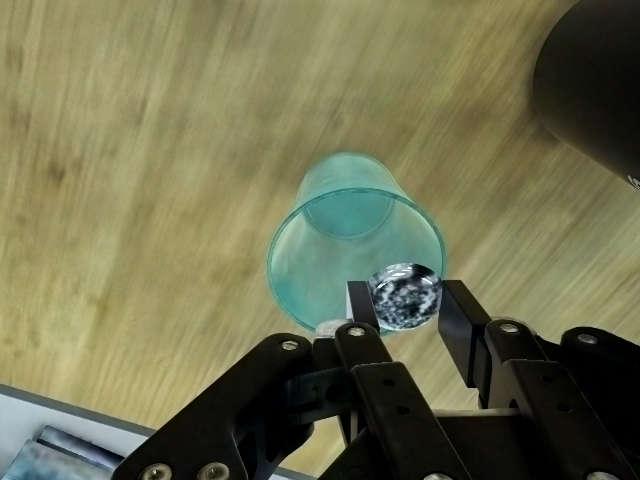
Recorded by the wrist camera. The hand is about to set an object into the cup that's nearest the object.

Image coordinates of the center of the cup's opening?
(356, 271)
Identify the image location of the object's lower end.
(402, 298)
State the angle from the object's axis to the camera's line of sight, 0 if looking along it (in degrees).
39
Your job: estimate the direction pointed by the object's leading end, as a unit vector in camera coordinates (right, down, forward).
[-0.01, -0.51, 0.86]
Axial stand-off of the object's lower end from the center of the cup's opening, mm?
30.0 mm
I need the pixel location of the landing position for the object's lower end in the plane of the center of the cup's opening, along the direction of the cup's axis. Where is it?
(391, 256)
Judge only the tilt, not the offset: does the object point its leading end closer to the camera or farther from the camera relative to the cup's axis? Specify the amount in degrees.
2° closer
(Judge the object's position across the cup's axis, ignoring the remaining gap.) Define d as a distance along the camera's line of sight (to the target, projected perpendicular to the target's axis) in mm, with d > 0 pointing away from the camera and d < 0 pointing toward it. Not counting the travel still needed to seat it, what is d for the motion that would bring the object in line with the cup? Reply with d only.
4.6
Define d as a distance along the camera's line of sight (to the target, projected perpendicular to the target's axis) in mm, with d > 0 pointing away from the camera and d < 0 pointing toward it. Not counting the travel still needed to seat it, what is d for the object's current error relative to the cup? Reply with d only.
-4.6
